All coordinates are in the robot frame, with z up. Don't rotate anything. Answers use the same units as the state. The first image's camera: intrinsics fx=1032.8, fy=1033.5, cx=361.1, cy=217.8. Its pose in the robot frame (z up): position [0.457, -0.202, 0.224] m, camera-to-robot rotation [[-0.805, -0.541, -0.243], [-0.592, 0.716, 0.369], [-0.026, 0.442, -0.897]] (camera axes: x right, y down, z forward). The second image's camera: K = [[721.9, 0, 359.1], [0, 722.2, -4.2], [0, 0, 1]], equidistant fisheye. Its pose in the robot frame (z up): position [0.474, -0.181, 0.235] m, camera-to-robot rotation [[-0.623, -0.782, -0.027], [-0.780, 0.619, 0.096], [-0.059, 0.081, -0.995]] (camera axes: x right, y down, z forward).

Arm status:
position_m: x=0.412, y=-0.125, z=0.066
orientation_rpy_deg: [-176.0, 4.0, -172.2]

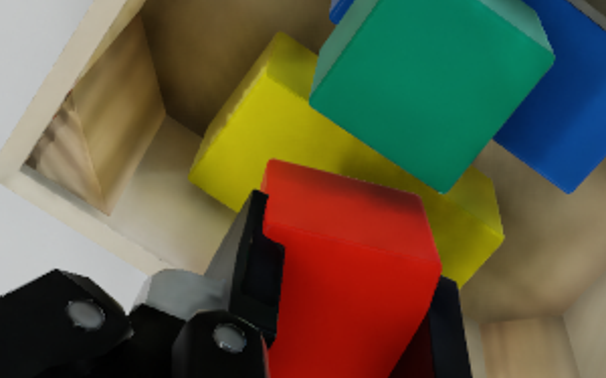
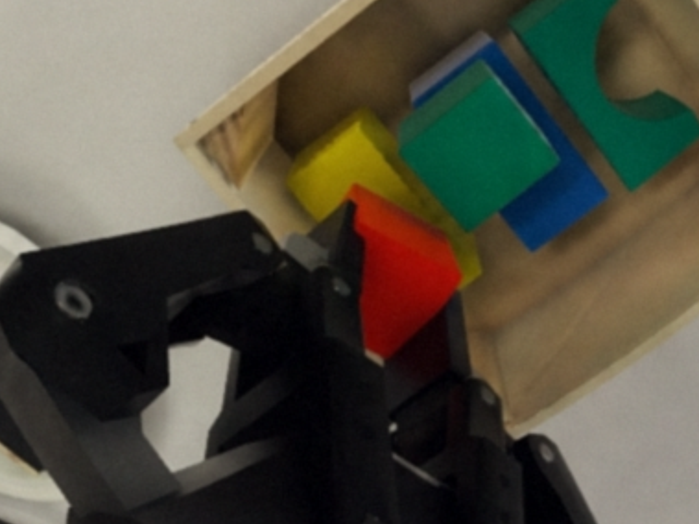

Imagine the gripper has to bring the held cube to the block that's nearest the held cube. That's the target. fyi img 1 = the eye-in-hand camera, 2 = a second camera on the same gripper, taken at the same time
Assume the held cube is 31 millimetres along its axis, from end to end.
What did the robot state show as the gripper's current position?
x=0.412, y=-0.125, z=0.066
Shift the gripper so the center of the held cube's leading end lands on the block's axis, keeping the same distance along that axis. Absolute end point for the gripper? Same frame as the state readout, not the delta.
x=0.408, y=-0.126, z=0.066
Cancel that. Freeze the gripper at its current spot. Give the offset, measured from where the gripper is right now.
x=0.000, y=0.000, z=0.000
